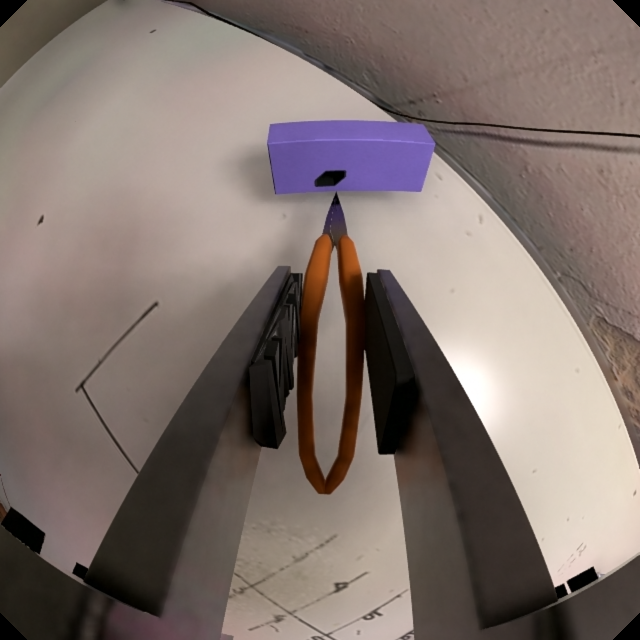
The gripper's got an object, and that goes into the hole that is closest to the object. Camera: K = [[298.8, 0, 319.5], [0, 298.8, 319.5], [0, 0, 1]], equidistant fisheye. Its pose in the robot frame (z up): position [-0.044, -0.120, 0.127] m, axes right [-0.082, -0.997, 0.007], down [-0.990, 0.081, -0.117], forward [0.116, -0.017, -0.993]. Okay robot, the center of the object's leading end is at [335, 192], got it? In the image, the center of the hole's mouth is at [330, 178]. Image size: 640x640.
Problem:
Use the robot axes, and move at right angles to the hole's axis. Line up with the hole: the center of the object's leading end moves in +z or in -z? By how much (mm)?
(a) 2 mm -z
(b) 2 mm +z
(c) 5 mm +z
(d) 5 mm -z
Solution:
c
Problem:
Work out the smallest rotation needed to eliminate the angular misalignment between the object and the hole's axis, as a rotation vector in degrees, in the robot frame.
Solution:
[2, 0, 6]
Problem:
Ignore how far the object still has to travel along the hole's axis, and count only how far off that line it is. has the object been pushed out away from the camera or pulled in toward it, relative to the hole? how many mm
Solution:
pushed out away from the camera, 6 mm
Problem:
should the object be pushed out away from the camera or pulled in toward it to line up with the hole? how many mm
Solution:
pulled in toward the camera, 6 mm
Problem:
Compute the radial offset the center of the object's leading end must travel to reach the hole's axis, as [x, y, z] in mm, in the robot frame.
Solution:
[1.9, 2.2, 5.5]
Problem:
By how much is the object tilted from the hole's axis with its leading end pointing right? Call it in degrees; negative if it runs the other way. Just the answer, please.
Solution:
6
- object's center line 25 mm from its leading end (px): [334, 237]
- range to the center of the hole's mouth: 12.2 cm
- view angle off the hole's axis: 38°
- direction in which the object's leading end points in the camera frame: [0.05, -0.90, 0.43]
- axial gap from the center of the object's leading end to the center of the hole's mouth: 2 mm
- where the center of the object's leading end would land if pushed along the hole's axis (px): [335, 189]
